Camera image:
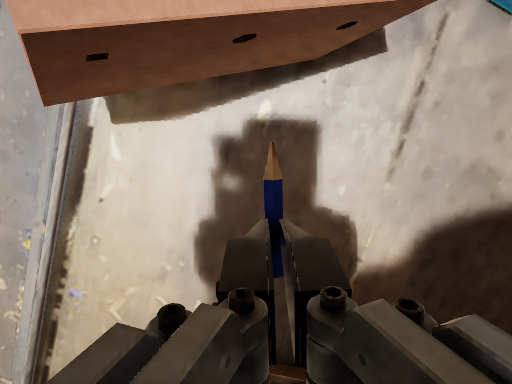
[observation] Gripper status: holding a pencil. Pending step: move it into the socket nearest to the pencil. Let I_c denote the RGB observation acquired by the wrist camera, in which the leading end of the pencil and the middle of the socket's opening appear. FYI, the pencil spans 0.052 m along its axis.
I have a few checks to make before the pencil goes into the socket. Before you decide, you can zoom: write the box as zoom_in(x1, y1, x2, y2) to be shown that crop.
zoom_in(170, 0, 450, 280)
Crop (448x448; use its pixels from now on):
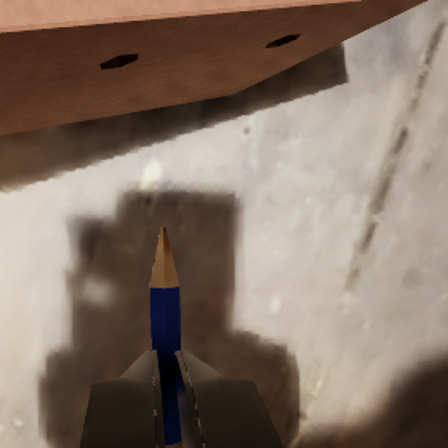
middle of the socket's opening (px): [119, 61]
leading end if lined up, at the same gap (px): [161, 229]
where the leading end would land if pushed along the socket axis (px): [124, 72]
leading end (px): [163, 227]

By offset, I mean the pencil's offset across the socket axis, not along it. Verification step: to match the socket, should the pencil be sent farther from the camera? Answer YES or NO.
NO

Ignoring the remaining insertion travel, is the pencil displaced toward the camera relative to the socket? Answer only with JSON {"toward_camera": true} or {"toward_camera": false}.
{"toward_camera": false}
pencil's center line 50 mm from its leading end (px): [167, 430]
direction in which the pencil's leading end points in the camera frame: [-0.03, -0.98, -0.21]

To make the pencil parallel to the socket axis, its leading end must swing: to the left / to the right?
left

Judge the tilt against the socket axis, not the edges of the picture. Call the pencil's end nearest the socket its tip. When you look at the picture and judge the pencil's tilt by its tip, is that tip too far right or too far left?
The tip is too far right.

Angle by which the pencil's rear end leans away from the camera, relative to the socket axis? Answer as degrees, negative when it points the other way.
1

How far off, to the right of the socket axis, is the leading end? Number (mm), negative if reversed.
0
